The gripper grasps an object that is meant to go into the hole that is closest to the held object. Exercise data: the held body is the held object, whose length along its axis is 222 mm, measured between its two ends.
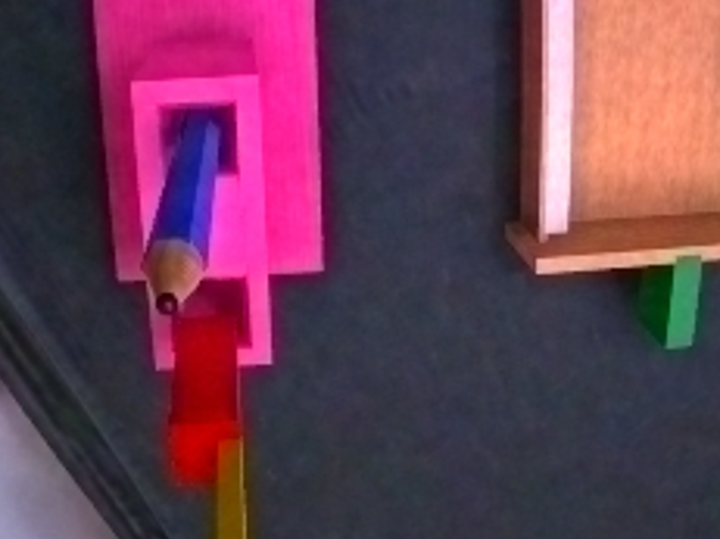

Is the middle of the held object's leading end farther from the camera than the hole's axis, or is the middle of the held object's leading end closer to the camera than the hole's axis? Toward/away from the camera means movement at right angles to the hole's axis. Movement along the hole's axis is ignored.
Farther
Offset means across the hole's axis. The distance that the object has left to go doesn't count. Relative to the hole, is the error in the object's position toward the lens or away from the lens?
Away from the lens
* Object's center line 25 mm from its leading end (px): (208, 382)
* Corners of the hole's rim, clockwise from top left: (168, 279), (246, 275), (250, 346), (174, 350)
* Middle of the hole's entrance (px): (209, 313)
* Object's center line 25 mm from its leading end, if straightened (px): (206, 384)
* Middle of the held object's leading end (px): (209, 341)
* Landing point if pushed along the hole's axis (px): (210, 324)
